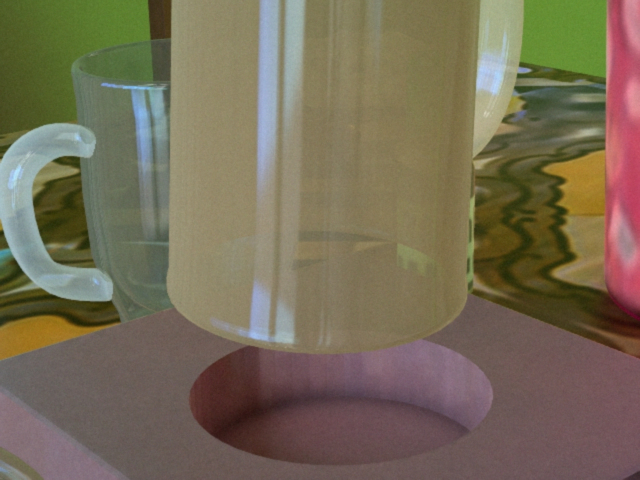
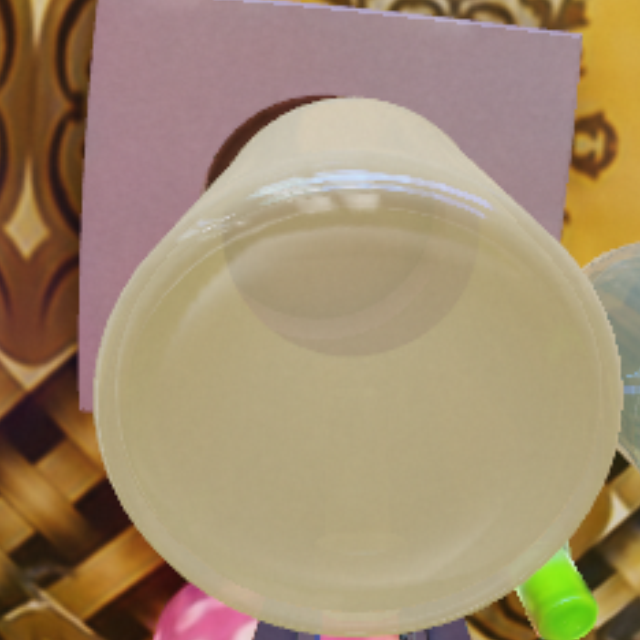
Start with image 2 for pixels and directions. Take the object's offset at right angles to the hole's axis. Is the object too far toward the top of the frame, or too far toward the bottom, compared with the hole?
Too far toward the top
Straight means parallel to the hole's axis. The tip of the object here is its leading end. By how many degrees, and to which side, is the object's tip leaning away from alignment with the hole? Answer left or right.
4.5 degrees, right
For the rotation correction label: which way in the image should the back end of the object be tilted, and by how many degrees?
Right, 4.5°
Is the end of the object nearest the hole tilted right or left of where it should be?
right
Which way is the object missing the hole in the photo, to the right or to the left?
It's missing it to the right.
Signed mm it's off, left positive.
-6.5 mm
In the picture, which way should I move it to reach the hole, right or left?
left
